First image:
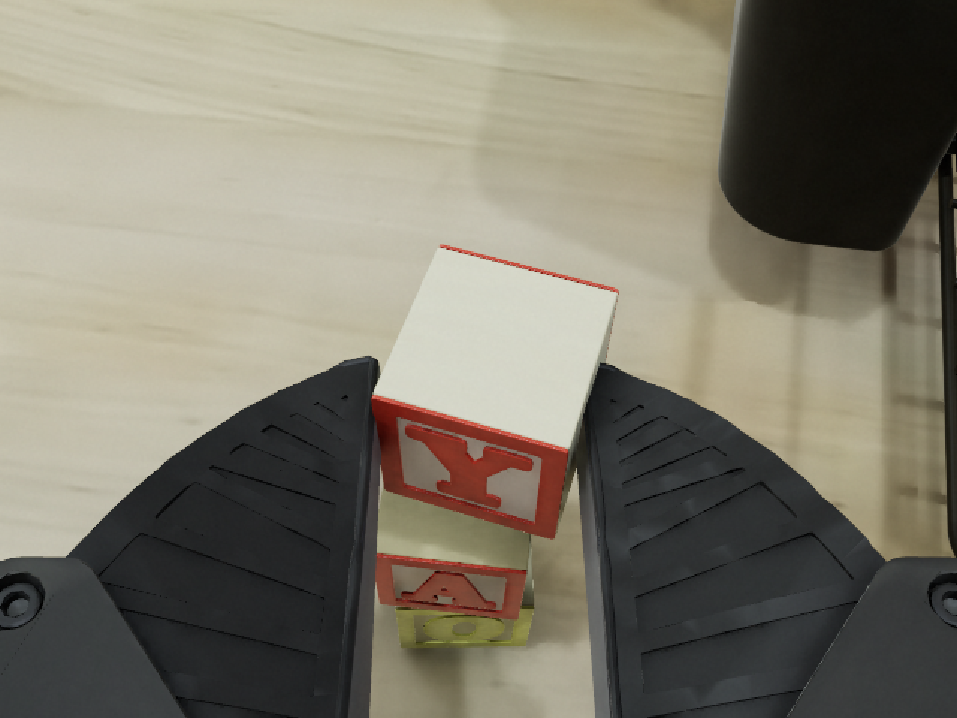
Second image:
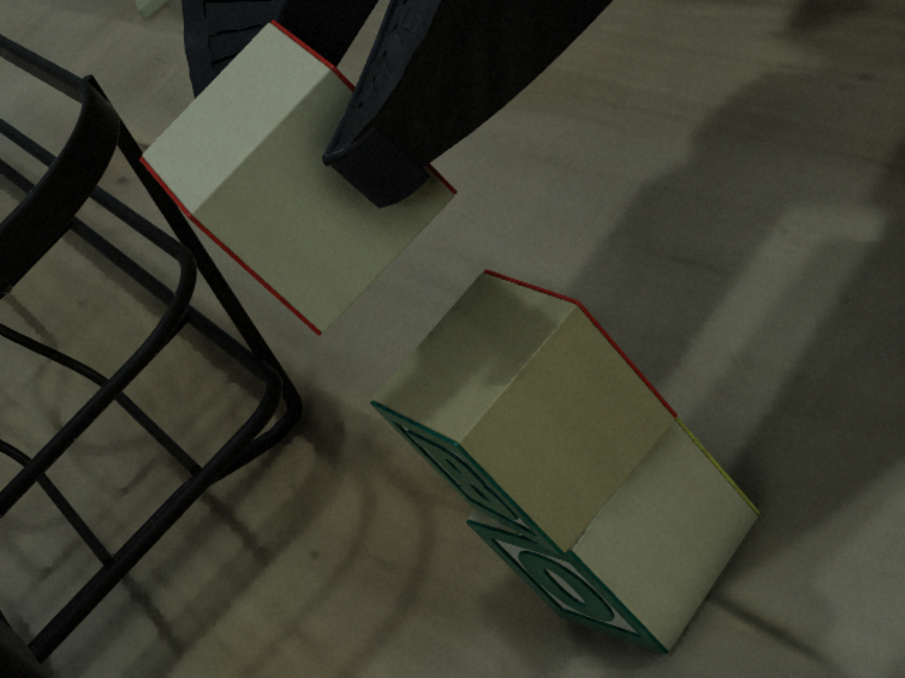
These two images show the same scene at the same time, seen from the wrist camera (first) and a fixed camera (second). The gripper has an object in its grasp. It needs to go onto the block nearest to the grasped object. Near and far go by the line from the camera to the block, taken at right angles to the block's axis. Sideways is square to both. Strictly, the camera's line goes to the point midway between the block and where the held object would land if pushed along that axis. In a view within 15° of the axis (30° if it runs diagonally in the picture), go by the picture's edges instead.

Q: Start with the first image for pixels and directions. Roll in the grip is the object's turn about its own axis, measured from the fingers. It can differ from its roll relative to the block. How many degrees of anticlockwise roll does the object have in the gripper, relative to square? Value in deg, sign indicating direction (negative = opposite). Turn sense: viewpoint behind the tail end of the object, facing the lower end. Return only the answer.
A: -18
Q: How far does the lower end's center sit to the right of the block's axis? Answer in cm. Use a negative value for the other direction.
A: 0.61
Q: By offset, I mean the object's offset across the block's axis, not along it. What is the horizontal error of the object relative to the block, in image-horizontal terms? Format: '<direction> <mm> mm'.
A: right 6.1 mm
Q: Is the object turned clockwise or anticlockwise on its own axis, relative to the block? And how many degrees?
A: clockwise, 11 degrees
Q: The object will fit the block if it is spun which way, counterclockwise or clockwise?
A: counterclockwise
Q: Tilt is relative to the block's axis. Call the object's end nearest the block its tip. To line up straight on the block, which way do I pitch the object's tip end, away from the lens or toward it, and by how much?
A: Away from the lens, 4°
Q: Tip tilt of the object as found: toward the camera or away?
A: As found, the tip is tilted 4° toward the camera.
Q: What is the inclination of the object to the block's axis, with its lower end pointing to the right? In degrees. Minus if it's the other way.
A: 1
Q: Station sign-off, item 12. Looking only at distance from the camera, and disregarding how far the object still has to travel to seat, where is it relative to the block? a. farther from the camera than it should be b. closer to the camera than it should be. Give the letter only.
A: b
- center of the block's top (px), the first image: [458, 490]
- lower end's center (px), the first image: [495, 438]
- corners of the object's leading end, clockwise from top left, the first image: [442, 347], [600, 390], [554, 541], [383, 490]
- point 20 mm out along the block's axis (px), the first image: [459, 445]
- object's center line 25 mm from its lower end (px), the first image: [498, 356]
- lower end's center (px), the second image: [357, 234]
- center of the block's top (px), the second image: [470, 352]
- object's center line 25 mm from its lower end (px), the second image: [249, 131]
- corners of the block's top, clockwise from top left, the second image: [484, 267], [580, 299], [455, 447], [367, 402]
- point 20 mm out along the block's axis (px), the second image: [394, 270]
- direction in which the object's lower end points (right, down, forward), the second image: [0.61, 0.59, 0.53]
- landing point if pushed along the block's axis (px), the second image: [455, 340]
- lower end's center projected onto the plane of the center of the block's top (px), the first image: [490, 498]
